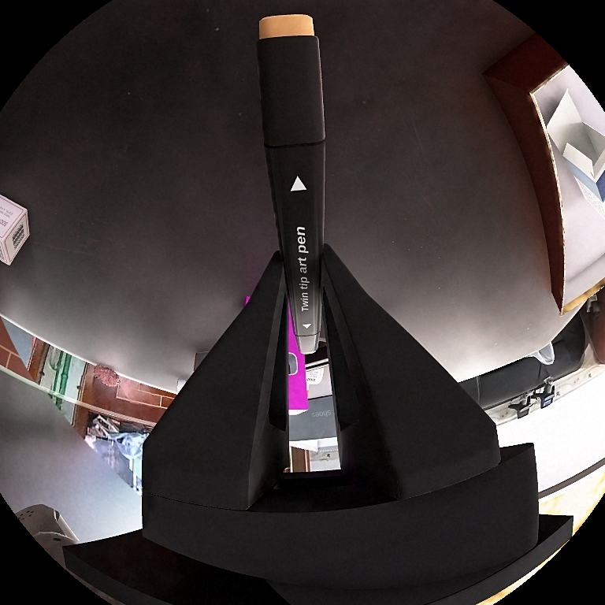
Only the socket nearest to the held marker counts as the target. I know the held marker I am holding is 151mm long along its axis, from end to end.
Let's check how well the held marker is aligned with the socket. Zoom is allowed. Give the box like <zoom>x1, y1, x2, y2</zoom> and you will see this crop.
<zoom>270, 270, 400, 400</zoom>
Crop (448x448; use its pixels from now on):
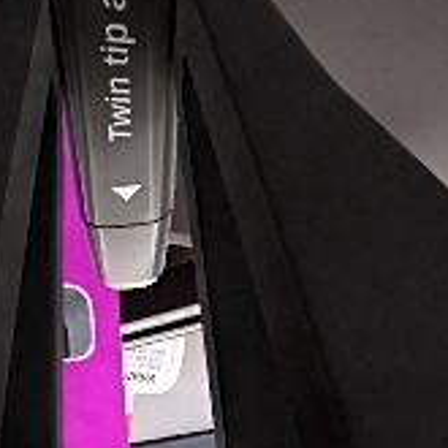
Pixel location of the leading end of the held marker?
(128,262)
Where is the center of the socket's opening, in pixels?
(54,321)
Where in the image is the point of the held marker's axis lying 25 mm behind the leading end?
(124,198)
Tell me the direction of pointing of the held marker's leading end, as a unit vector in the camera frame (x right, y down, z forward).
[0.04, 0.55, 0.83]
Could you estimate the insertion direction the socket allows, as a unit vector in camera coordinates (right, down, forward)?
[-0.32, 0.53, 0.78]
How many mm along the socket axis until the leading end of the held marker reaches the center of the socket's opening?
34 mm
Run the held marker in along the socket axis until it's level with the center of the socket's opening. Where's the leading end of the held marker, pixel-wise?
(74,323)
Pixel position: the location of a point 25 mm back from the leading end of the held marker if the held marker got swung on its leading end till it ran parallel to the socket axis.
(183,201)
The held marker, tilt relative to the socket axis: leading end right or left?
right
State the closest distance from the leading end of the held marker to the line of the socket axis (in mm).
4
